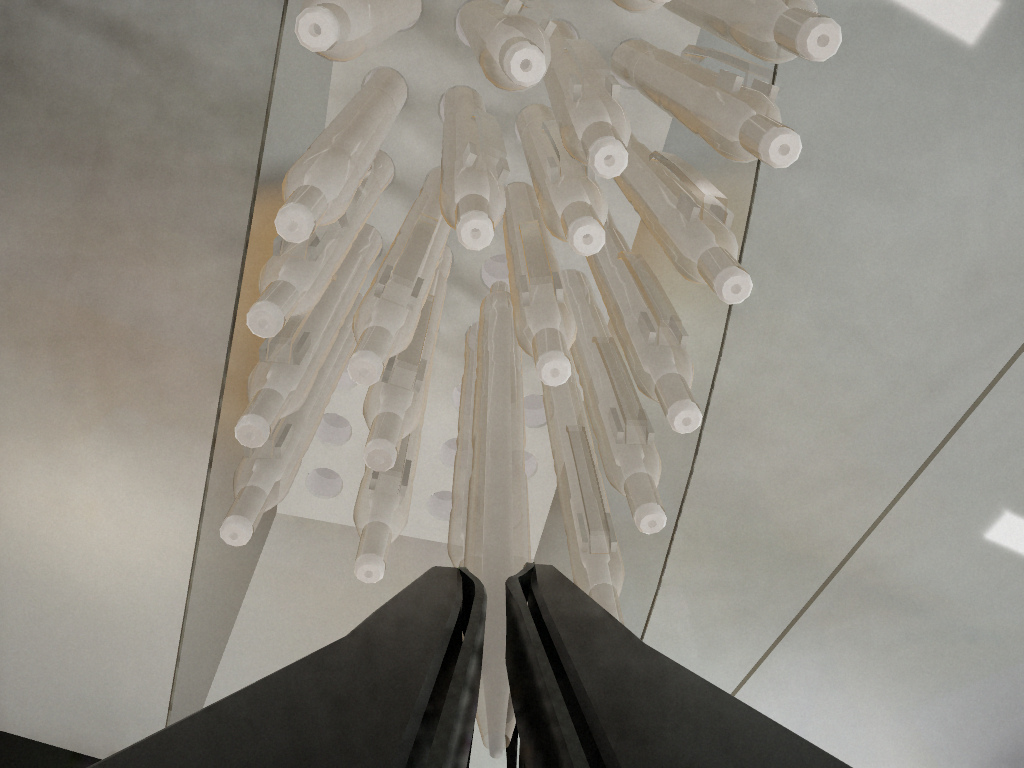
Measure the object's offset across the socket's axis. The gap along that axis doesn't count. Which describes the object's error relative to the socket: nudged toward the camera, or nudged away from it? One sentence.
It's nudged away from the camera.
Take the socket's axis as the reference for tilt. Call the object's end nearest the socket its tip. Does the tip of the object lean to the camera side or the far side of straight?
It leans to the far side, by 2°.
